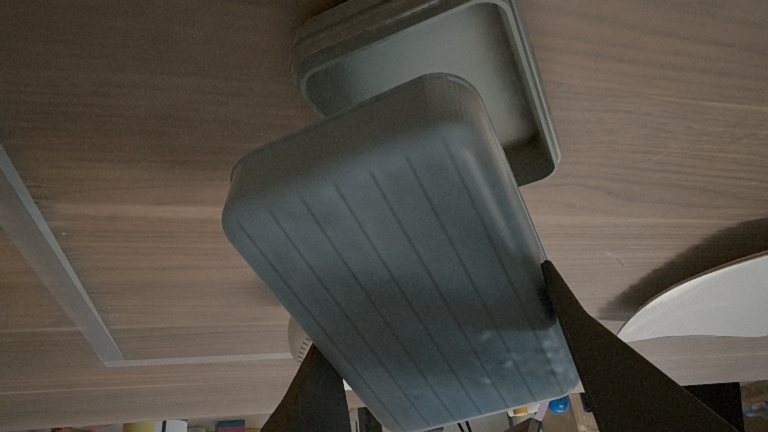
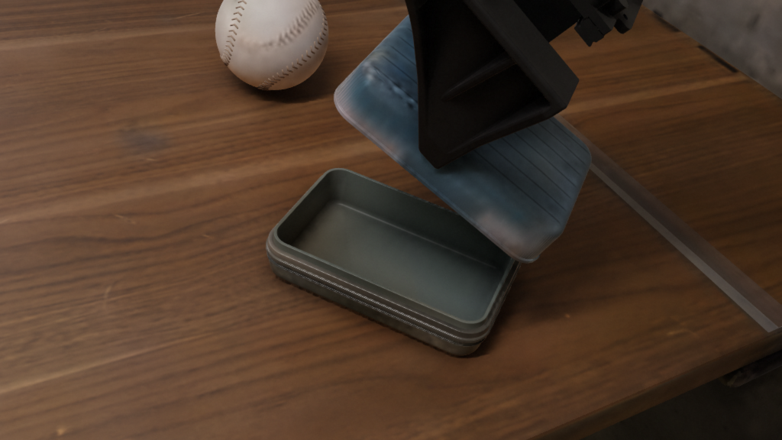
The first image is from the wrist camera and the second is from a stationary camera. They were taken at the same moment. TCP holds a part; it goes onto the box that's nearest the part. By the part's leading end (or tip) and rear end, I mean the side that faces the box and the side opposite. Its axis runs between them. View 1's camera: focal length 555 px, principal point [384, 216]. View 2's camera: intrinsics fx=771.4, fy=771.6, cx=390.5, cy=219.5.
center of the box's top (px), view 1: [446, 135]
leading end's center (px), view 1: [418, 263]
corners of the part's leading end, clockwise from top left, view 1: [213, 166], [465, 55], [581, 342], [389, 393]
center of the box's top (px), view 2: [399, 238]
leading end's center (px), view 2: [458, 143]
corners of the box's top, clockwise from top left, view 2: [333, 162], [524, 239], [481, 330], [264, 237]
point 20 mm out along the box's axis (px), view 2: [406, 208]
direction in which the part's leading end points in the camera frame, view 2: [-0.49, 0.51, 0.71]
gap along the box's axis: 56.9 mm
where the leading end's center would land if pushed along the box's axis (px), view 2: [436, 231]
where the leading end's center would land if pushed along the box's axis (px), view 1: [396, 128]
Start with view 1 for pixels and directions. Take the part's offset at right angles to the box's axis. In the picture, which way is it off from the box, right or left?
left
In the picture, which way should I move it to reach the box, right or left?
right
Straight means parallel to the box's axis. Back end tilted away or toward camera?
toward
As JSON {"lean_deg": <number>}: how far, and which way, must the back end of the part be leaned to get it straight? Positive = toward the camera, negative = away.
{"lean_deg": -24}
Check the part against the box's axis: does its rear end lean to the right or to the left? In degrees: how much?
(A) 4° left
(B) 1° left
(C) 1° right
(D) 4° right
A
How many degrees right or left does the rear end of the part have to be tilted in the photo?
4° right.
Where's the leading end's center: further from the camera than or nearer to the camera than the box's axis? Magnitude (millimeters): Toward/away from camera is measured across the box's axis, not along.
nearer, 10.2 mm
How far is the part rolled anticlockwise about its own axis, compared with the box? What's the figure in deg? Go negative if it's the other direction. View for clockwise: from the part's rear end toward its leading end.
1
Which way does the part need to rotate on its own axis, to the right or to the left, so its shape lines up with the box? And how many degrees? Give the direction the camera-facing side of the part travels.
right, 1°
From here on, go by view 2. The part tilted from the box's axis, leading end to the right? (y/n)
no
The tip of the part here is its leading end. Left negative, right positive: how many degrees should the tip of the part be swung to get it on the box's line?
23°
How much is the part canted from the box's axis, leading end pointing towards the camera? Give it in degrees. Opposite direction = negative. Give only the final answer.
-8
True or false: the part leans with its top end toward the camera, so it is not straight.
True
